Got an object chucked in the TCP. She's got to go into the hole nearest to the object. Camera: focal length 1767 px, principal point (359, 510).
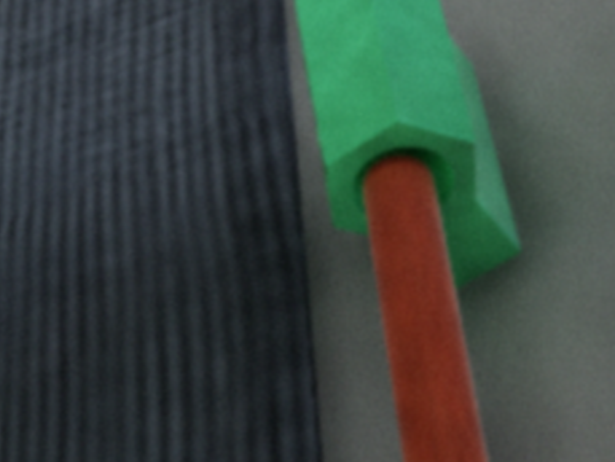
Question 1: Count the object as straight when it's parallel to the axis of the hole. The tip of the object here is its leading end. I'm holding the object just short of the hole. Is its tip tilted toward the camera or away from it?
Away from the camera.
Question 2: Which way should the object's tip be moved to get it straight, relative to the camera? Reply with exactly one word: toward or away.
toward
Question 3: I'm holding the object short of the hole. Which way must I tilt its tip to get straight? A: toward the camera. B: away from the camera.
A
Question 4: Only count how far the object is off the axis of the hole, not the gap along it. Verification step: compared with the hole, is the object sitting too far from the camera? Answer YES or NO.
NO
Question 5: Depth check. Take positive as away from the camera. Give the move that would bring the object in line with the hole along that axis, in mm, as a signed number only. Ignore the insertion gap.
+1.9
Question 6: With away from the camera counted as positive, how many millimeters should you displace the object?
1.9 mm
